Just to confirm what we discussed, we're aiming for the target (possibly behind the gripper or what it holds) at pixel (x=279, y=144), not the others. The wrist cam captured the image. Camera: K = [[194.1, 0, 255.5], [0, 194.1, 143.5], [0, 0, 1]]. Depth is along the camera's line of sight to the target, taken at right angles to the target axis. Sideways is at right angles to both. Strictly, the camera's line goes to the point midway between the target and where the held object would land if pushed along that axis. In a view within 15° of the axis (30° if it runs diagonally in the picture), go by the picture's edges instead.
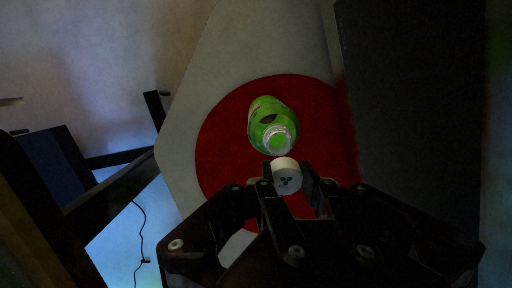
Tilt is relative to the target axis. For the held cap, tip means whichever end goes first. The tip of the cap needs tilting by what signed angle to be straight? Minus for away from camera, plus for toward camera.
-9°
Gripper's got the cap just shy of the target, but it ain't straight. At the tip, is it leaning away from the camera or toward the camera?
Toward
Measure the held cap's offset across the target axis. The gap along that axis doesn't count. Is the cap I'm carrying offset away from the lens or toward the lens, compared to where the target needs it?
It's offset away from the lens.
